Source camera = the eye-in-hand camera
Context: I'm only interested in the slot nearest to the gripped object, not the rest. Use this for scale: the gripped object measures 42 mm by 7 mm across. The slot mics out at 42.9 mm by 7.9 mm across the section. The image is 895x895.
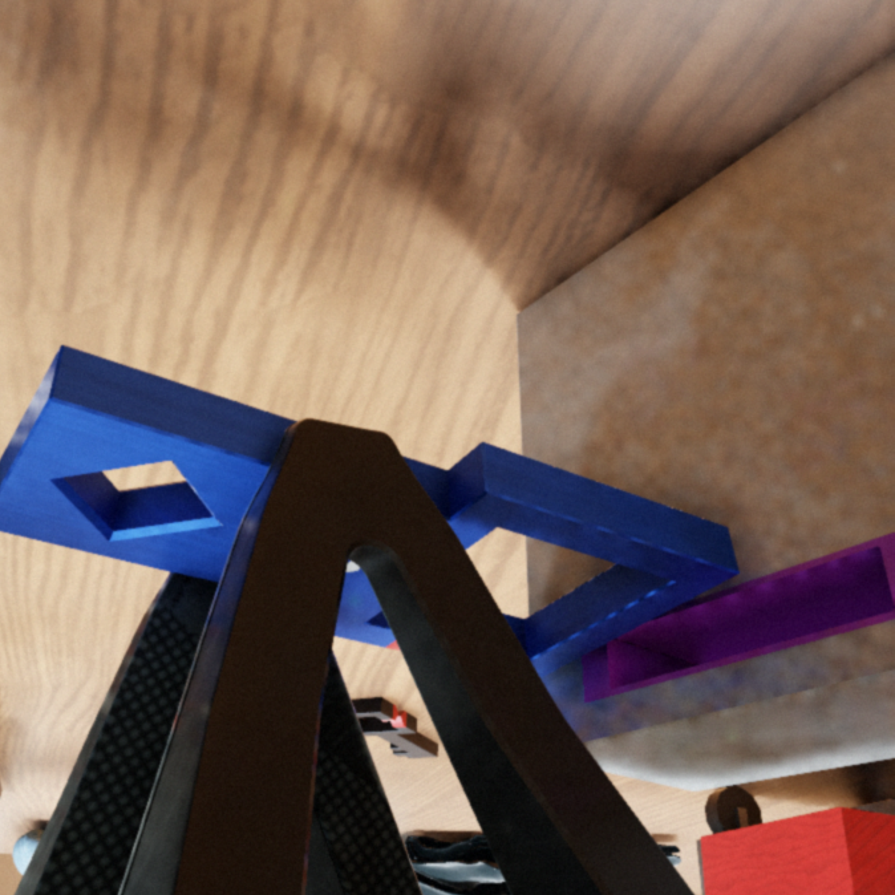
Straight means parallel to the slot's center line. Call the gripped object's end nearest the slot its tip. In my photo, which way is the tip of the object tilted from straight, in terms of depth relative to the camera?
Toward the camera
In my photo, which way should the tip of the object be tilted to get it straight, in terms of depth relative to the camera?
Away from the camera
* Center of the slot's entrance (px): (731, 624)
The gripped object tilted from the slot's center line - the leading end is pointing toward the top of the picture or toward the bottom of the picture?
Up
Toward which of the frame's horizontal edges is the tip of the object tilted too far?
Toward the top edge
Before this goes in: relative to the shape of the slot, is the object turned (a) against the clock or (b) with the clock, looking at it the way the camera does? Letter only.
a
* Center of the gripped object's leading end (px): (623, 610)
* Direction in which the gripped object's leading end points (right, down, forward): [0.85, 0.30, 0.43]
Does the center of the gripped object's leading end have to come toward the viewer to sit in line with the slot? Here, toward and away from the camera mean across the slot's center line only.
Yes
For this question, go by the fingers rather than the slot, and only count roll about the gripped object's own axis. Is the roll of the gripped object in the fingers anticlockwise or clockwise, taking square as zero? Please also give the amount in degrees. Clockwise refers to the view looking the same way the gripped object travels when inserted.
5 degrees anticlockwise
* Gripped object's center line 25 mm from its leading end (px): (482, 571)
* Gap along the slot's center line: 1.7 mm
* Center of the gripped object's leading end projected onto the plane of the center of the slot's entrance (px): (631, 613)
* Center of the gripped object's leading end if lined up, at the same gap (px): (722, 621)
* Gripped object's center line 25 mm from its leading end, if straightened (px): (491, 566)
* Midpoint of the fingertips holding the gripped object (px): (293, 507)
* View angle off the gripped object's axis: 48 degrees
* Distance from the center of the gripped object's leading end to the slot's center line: 17.3 mm
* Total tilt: 5 degrees
